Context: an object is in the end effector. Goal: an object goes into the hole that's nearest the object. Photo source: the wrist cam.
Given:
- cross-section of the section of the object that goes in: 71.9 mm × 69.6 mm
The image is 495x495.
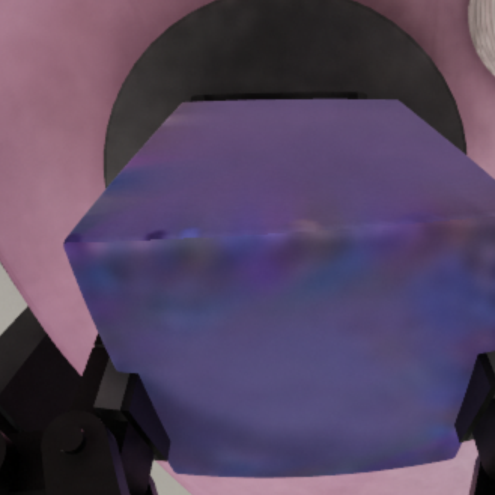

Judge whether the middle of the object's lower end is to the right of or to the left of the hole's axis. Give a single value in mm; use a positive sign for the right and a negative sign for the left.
+4.7
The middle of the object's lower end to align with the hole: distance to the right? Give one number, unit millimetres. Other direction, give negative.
-4.7
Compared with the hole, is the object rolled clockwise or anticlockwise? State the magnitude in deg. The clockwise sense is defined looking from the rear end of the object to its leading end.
0°
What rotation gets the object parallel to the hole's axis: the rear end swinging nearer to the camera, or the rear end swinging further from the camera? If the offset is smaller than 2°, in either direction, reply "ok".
Nearer
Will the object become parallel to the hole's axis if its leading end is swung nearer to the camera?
No
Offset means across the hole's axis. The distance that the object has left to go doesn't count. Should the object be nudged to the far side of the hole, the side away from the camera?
Yes
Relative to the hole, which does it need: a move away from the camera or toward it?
away
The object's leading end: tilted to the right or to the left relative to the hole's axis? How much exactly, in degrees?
1° left
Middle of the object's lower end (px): (295, 206)
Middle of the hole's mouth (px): (283, 185)
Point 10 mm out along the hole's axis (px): (282, 192)
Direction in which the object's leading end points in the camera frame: [-0.02, -0.37, 0.93]
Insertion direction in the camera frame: [0.00, -0.27, 0.96]
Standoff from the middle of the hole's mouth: 34.5 mm
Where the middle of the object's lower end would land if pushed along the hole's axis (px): (295, 177)
